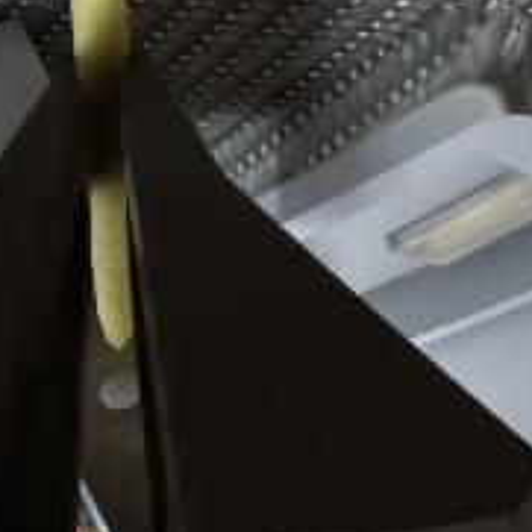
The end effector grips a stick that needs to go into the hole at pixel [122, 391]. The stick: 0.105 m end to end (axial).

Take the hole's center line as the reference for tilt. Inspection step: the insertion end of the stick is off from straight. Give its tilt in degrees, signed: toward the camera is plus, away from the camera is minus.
16°
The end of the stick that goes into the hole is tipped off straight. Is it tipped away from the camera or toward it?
toward
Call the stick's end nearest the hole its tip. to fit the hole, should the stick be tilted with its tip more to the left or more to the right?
left
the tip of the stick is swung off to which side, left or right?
right
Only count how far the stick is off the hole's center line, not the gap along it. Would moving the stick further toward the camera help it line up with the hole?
Yes
